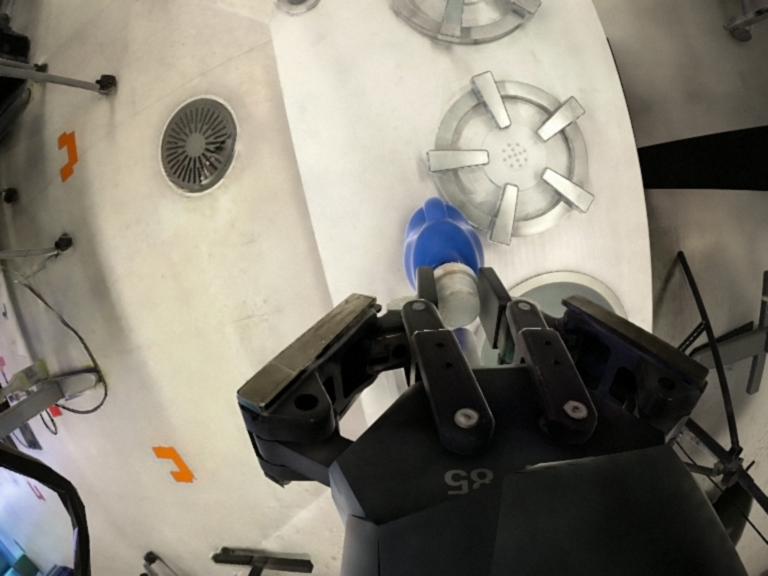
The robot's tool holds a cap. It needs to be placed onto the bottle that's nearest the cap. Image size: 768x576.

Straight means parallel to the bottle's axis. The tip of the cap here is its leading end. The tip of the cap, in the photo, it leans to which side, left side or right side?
left
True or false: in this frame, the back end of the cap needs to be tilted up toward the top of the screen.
True
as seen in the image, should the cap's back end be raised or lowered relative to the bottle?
it should be raised.
